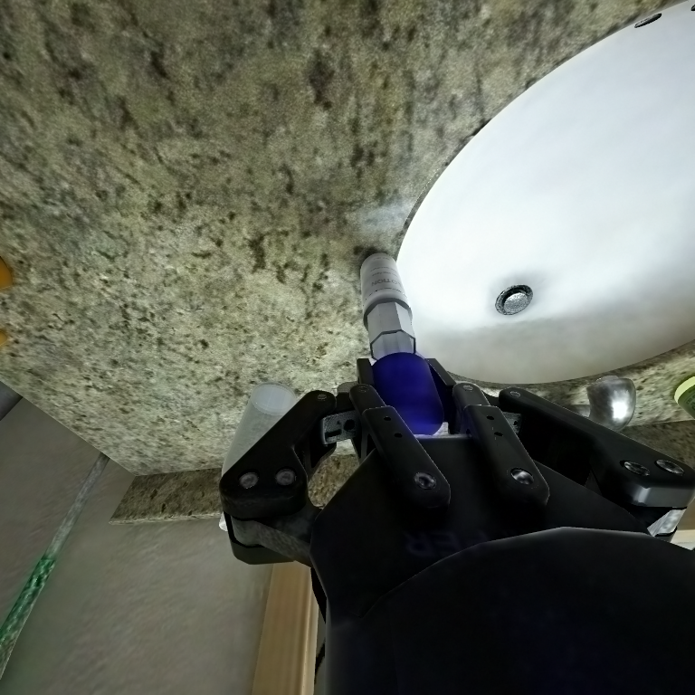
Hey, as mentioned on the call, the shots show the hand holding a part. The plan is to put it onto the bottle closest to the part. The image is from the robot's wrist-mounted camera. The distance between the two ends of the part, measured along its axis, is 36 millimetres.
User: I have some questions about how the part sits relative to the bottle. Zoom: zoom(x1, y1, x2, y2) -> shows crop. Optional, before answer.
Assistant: zoom(320, 300, 470, 450)
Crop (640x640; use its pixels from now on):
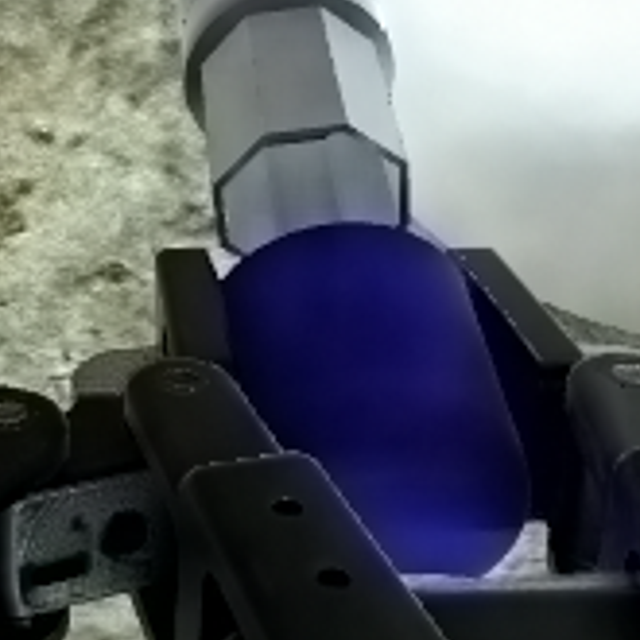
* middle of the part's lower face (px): (334, 324)
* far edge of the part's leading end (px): (351, 410)
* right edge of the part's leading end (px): (468, 298)
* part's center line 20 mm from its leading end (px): (360, 438)
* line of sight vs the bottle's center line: 40°
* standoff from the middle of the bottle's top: 20 mm
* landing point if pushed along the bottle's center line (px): (316, 231)
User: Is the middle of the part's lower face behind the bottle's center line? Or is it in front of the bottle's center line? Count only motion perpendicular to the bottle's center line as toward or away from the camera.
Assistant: behind
